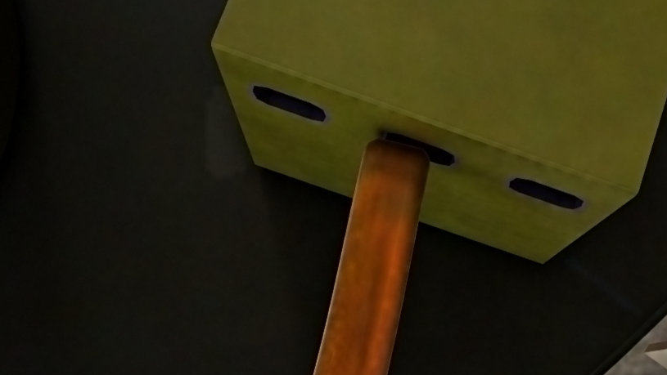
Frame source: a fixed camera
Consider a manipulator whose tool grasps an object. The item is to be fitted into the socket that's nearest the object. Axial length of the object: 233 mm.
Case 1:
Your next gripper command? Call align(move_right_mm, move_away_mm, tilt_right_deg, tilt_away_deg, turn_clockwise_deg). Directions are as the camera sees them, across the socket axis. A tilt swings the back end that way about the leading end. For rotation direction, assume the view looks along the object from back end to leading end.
align(2.7, 1.6, -6, 3, 0)
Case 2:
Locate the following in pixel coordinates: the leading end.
[399, 146]
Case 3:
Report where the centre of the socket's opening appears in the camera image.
[418, 149]
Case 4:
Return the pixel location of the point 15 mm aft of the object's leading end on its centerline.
[375, 247]
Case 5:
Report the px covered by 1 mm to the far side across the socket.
1.7
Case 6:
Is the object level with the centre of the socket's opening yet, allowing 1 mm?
Yes
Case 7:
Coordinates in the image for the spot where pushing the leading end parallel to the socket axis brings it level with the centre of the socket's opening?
[401, 140]
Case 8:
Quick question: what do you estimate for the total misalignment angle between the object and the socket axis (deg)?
7
